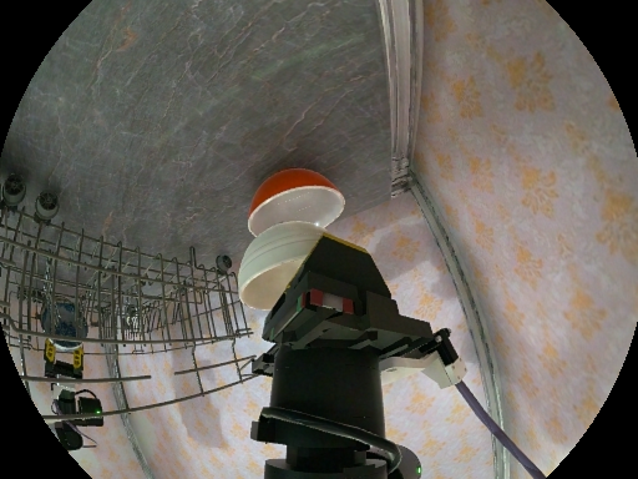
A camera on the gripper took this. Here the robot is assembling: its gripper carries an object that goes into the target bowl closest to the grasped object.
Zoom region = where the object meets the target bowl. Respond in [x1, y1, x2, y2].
[160, 100, 380, 320]
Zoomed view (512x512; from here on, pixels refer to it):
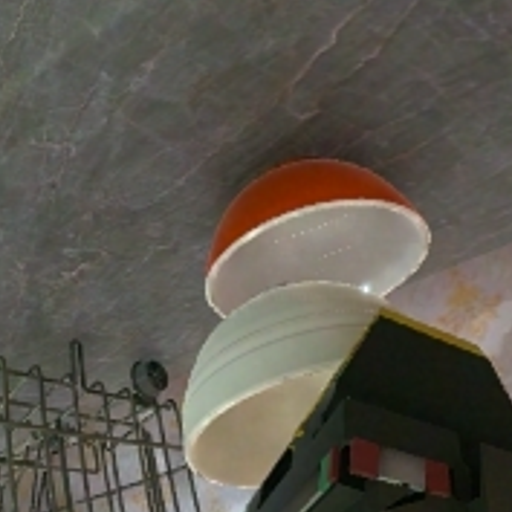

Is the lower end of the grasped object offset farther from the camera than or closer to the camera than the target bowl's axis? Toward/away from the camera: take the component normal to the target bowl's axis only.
closer

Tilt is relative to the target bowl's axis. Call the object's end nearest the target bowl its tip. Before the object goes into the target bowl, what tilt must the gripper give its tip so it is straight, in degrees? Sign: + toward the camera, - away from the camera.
+11°
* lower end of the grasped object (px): (290, 315)
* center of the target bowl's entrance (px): (321, 275)
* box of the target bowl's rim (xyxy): [212, 207, 423, 325]
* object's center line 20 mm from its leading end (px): (300, 350)
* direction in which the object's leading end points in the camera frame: [-0.29, -0.80, 0.53]
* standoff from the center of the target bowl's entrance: 22 mm
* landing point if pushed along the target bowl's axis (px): (280, 275)
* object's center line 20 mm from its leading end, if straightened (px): (301, 354)
